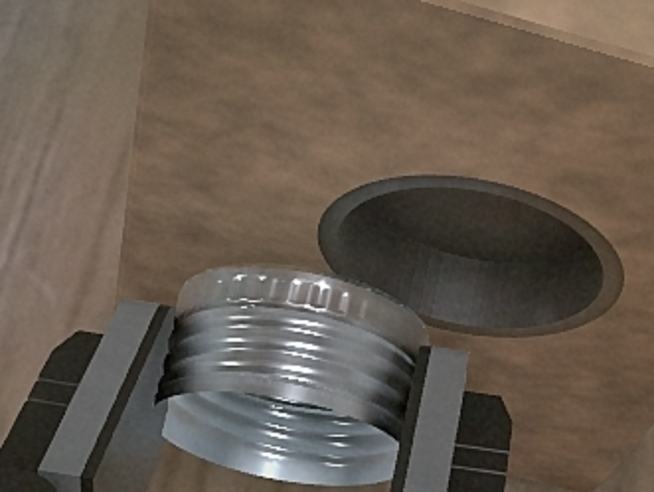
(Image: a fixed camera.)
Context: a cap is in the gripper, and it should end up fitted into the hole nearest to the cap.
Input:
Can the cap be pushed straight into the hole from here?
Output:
No. Swing the cap's tail end 5° closer to the camera, pivoting on its leading end. Move the cap 20 mm right and 12 mm closer to the camera. Then push it straight in.
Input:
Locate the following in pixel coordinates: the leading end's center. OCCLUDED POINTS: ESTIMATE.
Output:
[305, 316]
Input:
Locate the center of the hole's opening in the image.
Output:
[469, 262]
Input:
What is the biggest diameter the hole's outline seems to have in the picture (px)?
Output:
270 px
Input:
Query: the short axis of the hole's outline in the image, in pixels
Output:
134 px
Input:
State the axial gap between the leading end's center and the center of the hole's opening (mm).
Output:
7 mm
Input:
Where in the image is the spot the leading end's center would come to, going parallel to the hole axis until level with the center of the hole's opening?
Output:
[316, 271]
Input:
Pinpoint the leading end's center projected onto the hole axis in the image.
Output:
[460, 309]
